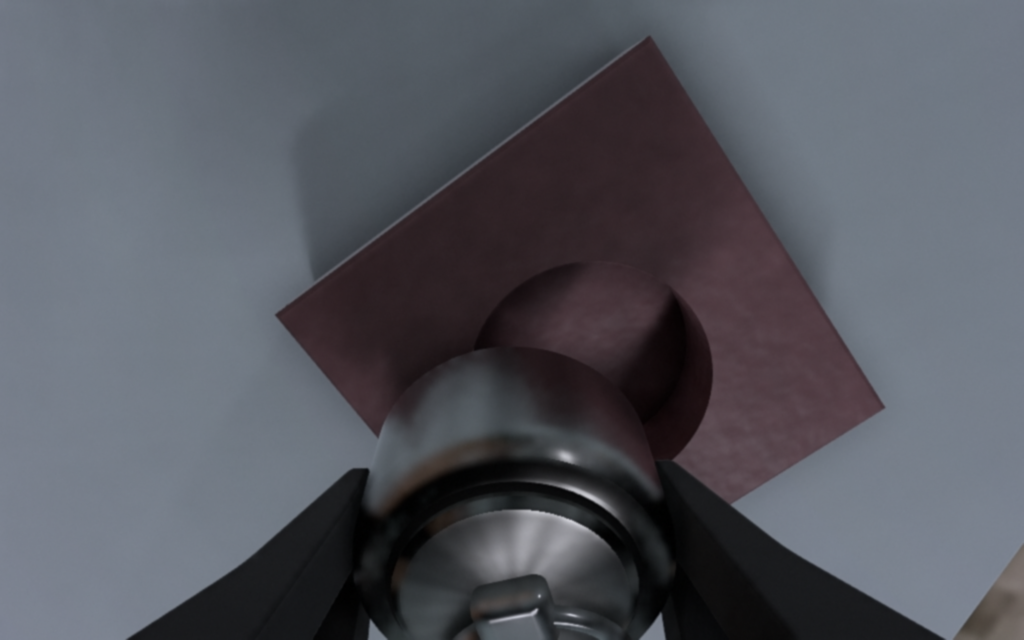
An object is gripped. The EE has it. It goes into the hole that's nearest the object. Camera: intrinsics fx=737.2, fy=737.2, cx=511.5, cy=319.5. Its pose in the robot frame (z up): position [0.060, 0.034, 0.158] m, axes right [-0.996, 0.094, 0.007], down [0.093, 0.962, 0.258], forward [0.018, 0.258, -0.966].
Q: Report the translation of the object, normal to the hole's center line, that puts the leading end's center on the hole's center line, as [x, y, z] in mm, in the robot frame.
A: [-15.3, -6.8, 0.0]
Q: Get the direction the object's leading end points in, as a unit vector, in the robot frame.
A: [-0.01, -0.17, -0.99]
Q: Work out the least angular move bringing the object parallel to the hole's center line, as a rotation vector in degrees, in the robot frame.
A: [10, -1, 0]
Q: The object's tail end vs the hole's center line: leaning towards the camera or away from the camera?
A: Away
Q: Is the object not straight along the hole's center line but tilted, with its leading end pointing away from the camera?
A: No
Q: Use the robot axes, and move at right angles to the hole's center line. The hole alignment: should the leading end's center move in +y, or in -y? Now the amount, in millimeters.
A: -y, 6.8 mm
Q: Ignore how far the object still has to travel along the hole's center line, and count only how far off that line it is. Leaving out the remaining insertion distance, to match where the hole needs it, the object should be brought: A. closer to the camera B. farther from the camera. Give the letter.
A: A
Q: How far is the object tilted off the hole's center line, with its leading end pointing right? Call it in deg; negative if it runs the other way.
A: 1.3
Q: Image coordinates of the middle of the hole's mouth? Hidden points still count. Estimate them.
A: (590, 381)
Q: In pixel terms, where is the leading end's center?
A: (512, 464)
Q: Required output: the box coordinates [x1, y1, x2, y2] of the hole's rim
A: [469, 261, 712, 491]
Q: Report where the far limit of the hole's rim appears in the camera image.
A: (606, 490)
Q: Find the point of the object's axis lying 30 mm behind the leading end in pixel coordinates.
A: (515, 604)
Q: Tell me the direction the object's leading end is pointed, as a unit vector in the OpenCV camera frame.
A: [-0.01, -0.41, 0.91]
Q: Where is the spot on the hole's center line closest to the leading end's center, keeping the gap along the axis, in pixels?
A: (602, 417)
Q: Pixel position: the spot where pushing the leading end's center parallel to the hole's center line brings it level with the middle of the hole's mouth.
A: (511, 423)
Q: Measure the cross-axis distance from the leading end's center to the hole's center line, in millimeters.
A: 16.8 mm
